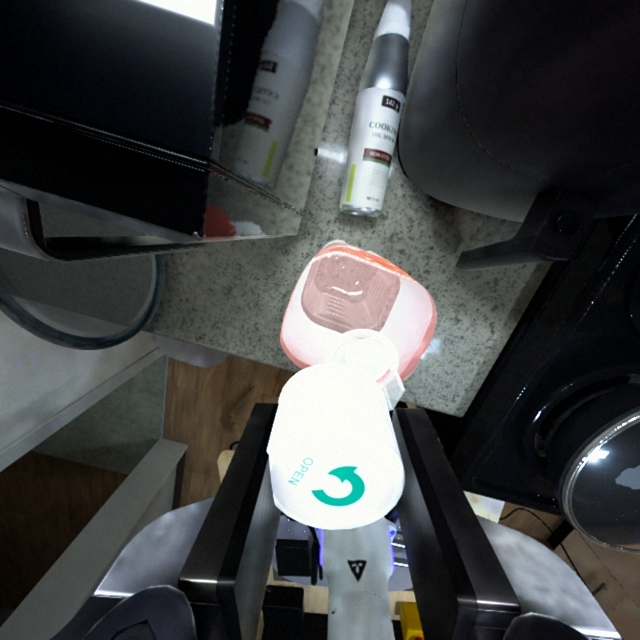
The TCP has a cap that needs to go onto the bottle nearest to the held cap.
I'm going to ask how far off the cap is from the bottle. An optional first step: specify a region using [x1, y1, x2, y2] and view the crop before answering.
[190, 300, 470, 580]
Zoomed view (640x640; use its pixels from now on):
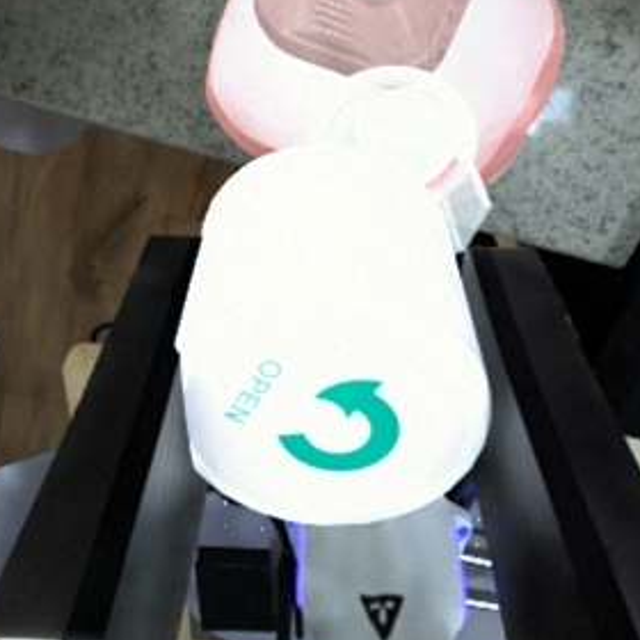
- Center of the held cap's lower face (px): (324,249)
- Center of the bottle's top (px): (412,204)
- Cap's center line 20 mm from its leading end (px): (321,391)
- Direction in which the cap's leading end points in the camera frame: [0.06, -0.33, 0.94]
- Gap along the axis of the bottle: 20.4 mm
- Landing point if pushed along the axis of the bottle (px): (326,164)
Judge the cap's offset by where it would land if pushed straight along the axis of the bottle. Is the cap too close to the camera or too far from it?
Too close
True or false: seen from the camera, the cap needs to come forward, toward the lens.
False
